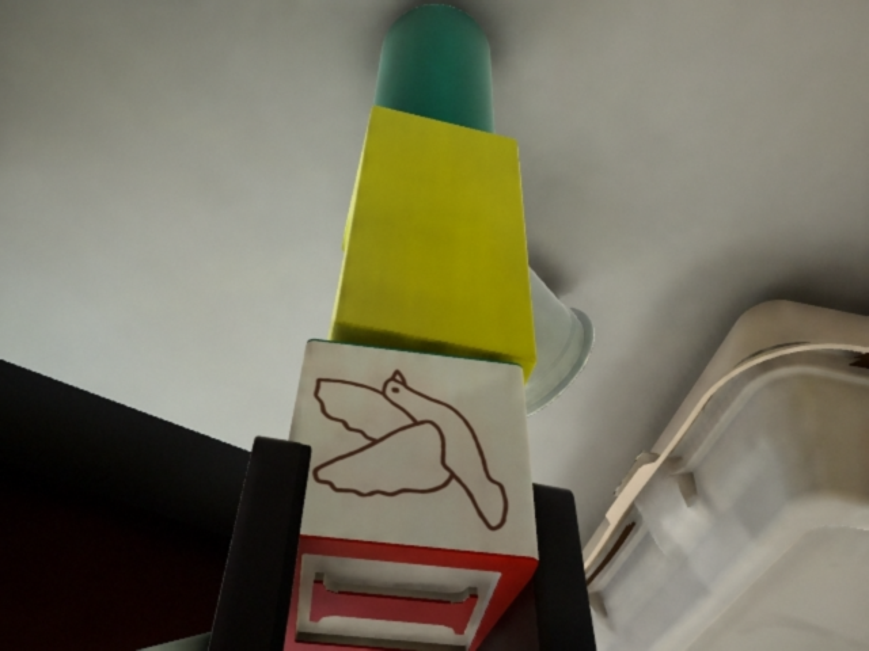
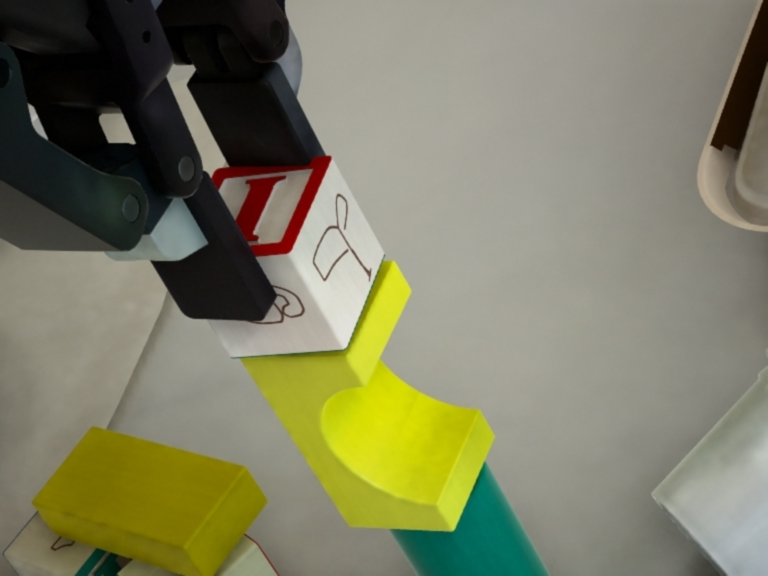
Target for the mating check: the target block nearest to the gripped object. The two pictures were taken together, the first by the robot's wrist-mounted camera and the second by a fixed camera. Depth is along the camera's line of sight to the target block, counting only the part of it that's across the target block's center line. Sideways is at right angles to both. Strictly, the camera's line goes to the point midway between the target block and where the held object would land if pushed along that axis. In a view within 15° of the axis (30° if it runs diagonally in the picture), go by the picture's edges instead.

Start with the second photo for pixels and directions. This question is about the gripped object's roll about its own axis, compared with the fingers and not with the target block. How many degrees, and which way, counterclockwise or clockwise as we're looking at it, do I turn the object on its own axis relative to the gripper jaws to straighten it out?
7 degrees clockwise

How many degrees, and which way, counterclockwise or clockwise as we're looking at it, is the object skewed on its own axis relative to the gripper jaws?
7 degrees counterclockwise

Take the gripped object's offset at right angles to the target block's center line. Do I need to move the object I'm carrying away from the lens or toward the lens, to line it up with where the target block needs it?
I need to move it away from the lens.

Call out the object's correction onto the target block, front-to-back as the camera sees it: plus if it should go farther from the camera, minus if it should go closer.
+1 mm

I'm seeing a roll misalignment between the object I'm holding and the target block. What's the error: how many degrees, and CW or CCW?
5° CCW

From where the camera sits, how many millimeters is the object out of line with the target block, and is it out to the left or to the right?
1 mm, to the left

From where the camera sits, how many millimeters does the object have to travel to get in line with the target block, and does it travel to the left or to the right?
1 mm, to the right
